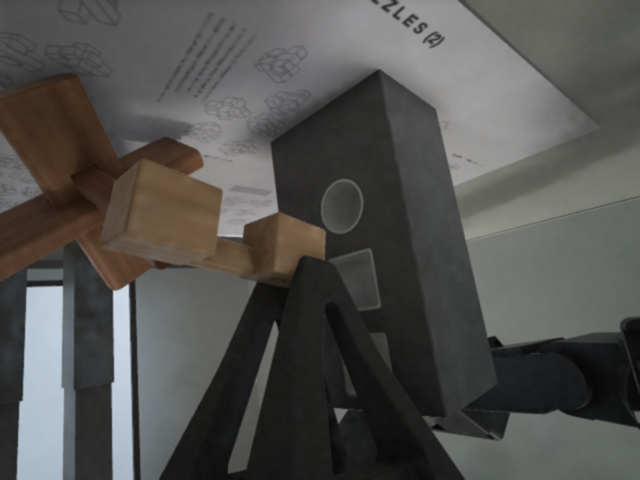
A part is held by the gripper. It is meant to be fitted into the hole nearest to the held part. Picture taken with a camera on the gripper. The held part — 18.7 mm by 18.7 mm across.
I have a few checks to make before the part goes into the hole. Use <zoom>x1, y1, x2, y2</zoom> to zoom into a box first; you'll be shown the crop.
<zoom>120, 50, 450, 380</zoom>
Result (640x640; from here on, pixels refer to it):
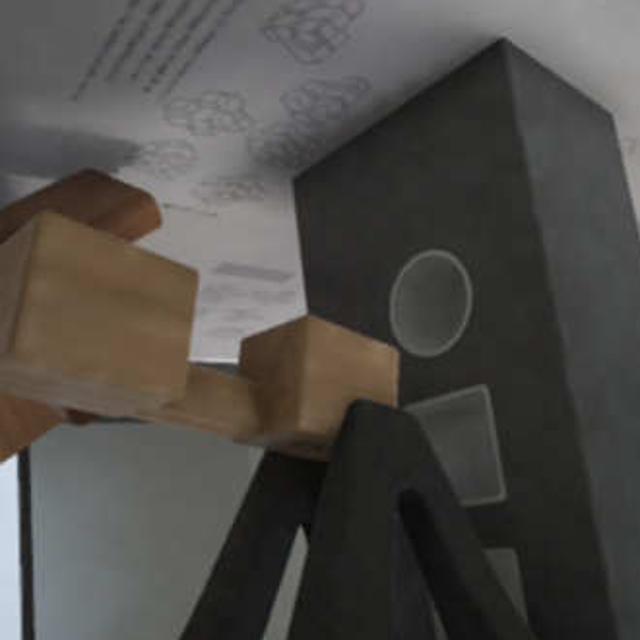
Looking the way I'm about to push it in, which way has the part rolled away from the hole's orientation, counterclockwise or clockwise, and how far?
Clockwise, 3°.
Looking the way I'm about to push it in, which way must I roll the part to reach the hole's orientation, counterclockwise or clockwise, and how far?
Counterclockwise, 3°.
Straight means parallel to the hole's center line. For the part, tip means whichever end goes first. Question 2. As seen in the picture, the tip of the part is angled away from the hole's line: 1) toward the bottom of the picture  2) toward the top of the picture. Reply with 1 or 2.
1
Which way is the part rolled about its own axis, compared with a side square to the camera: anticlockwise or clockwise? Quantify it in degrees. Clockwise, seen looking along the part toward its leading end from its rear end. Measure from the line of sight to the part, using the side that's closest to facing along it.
Anticlockwise, 20°
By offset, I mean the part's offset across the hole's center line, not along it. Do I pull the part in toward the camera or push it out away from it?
Push it out away from the camera, 1 mm.
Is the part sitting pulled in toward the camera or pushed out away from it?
Pulled in toward the camera, 1 mm.
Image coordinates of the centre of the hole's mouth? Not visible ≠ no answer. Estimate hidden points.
(451, 450)
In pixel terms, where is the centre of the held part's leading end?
(362, 407)
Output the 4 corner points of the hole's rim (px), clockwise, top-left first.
(406, 410), (483, 389), (501, 495), (420, 507)
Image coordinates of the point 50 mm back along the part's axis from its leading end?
(93, 327)
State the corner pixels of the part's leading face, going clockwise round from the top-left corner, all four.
(330, 368), (401, 348), (398, 452), (324, 463)
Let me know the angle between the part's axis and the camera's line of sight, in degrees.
48°
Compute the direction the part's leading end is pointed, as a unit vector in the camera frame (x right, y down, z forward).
[0.69, 0.25, 0.68]
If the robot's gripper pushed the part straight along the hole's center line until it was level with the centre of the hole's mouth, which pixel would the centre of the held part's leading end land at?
(454, 409)
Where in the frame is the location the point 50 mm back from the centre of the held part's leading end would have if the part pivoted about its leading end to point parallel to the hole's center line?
(86, 400)
